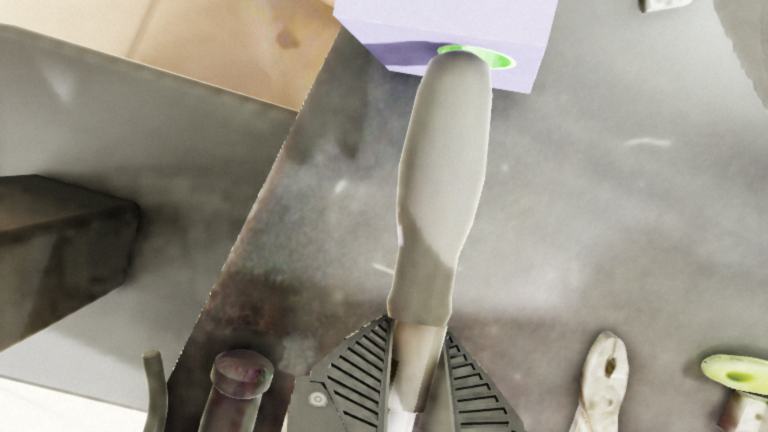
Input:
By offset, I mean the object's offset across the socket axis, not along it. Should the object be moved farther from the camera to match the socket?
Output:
Yes
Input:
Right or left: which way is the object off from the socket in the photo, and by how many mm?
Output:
Left, 5.7 mm
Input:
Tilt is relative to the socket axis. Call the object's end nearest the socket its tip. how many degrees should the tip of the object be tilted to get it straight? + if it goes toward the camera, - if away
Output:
+13°
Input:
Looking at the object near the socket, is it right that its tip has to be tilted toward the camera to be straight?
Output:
Yes
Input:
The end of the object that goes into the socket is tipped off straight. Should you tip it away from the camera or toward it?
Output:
toward
